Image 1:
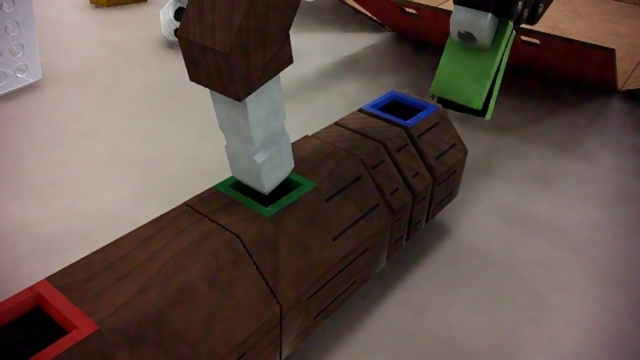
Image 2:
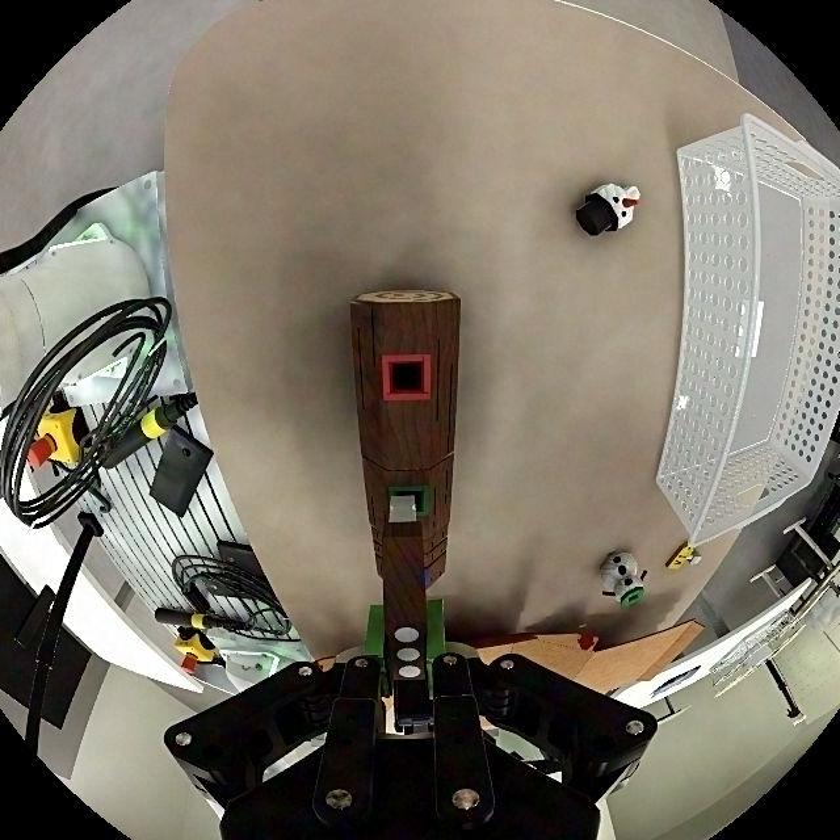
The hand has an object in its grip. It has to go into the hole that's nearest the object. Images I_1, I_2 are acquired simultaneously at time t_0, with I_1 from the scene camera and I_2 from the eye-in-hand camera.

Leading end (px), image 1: (265, 179)
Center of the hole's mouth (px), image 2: (409, 501)

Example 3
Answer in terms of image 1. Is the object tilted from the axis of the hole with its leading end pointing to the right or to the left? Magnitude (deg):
Right, 9 degrees

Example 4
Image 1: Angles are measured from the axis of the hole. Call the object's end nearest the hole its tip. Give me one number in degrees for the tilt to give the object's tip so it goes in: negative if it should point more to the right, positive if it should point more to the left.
+9°
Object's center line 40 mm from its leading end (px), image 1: (237, 49)
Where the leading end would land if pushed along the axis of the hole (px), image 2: (403, 496)
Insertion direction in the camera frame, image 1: [-0.05, 0.83, 0.55]

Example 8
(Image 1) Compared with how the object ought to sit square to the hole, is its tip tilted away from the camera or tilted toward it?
Away from the camera
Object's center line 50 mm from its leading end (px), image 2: (403, 561)
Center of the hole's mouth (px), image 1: (265, 185)
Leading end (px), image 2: (403, 503)

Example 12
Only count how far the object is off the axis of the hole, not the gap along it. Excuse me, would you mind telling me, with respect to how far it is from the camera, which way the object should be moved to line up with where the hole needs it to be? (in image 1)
Farther from the camera

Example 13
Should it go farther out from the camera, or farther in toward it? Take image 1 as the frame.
Farther out from the camera, 5 mm.
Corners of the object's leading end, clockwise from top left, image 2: (393, 494), (412, 494), (413, 511), (394, 511)
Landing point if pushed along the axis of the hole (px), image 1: (265, 195)

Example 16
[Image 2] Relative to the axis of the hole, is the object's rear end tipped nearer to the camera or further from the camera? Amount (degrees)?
Nearer, 13 degrees
